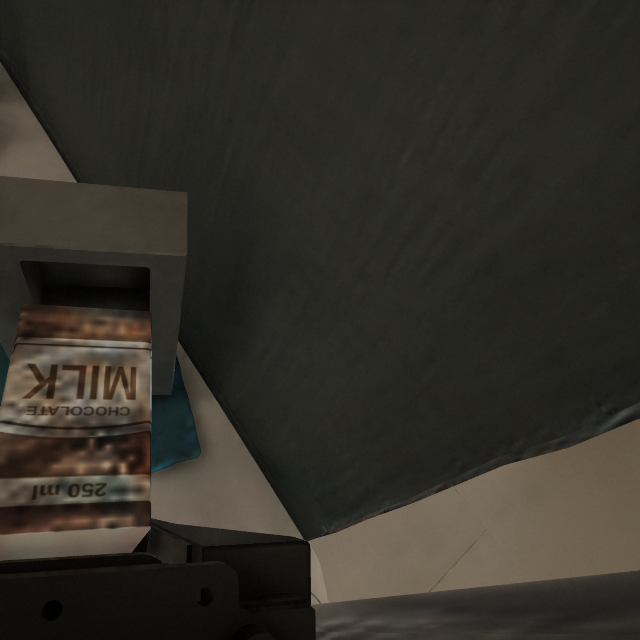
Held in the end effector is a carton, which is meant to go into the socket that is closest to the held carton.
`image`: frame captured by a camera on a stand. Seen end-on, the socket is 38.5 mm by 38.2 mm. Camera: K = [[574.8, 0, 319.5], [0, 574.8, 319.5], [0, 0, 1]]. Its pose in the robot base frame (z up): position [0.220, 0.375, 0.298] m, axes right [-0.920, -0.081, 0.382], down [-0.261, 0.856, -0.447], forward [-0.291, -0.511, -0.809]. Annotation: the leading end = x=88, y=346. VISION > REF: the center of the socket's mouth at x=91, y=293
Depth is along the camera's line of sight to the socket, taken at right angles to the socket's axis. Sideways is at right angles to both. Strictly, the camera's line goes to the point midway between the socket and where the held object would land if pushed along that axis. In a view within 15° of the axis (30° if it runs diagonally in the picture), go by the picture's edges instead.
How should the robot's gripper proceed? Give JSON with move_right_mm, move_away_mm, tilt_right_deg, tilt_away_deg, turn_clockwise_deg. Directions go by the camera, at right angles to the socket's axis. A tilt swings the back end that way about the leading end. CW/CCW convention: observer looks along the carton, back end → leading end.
{"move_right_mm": -0.5, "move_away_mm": -2.7, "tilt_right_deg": 0, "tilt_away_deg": 16, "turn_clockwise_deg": -4}

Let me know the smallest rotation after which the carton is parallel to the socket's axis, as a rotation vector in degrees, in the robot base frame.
[-16, -3, 1]

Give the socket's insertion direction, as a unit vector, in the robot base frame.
[0.19, -0.98, 0.00]

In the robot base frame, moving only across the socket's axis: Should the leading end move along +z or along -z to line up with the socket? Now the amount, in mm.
2.7 mm +z

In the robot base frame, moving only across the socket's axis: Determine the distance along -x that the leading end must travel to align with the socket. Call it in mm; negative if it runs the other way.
-0.6

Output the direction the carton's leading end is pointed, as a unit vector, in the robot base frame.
[0.17, -0.95, -0.28]

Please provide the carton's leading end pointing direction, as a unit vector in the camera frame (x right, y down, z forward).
[-0.19, -0.73, 0.66]

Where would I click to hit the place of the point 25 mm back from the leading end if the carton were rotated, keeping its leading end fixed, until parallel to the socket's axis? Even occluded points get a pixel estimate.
x=81, y=419

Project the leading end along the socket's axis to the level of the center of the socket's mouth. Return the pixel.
x=92, y=297

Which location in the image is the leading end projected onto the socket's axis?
x=86, y=343
